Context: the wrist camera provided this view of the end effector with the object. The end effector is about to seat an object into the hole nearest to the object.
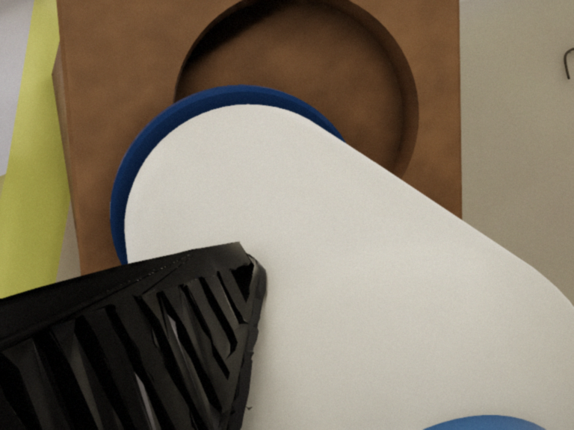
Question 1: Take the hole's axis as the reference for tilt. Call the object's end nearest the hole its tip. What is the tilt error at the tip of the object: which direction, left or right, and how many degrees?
Left, 7°
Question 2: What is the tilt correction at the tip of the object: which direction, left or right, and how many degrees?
Right, 7°
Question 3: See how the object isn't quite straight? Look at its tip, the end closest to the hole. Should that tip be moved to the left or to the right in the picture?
Right
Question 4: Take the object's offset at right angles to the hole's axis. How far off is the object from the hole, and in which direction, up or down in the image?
21.7 mm down
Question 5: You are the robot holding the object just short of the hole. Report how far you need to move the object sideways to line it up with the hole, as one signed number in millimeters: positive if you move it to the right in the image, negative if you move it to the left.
+15.8 mm
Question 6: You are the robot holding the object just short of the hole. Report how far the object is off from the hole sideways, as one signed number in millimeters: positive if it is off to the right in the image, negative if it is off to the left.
-15.8 mm
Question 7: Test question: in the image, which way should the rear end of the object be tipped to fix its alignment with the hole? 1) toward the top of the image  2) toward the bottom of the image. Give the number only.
1
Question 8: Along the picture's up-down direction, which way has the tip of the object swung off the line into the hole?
Upward
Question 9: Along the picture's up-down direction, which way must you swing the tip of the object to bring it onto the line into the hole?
Downward
